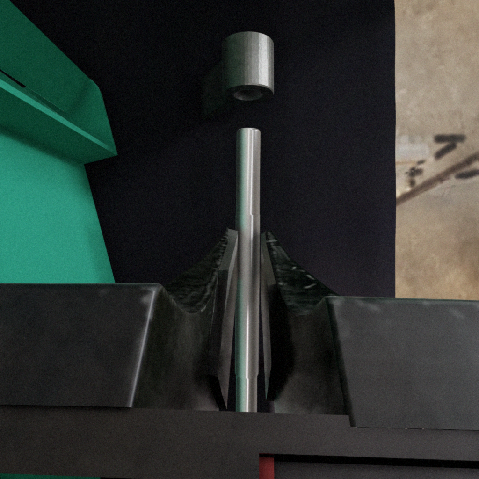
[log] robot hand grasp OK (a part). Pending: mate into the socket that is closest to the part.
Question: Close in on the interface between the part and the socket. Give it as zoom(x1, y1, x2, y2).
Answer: zoom(130, 40, 310, 220)
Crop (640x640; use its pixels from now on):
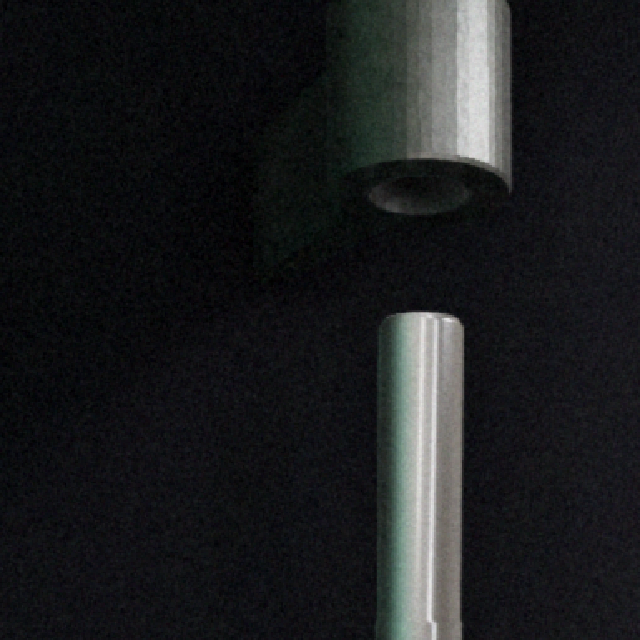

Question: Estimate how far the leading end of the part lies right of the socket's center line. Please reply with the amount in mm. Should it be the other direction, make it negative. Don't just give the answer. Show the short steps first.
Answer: Leading end at x=421, y=319, socket at x=418, y=196
Gap along the axis ≈ 15.6 mm
Pushed straight in, it lands at x=420, y=184
Its miss has a component of 1.9 px right
Scale that way ≈ 8.5 px/mm
Offset = 1.9 / 8.5 = 0.2 mm
Answer: +0.2

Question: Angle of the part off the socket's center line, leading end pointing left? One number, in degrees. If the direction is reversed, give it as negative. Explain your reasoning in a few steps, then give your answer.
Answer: Leading end at x=421, y=319
30 mm back along its center line: x=419, y=579
If it were straight, that would be at x=422, y=578
The difference has a component of 2.9 px left
At about 8.49 px/mm, that's 2.9 / 8.49 = 0.3 mm
Its rear end leans asin(0.3 / 30) = 1° that way, so its leading end points right
Answer: -1

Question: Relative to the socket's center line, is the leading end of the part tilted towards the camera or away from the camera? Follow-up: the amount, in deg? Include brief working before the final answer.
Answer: If it were straight, the part would be seen about 74° from end-on
It's seen about 78° from end-on
Its rear end leans 78 - 74 = 4° away from the camera, so its leading end points towards the camera
Answer: 4 deg towards

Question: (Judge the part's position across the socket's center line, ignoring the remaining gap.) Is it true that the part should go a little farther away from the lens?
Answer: Yes

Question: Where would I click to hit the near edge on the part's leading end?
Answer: x=421, y=309

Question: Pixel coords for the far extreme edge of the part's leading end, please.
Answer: x=421, y=329

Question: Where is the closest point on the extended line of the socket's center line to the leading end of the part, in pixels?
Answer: x=419, y=328
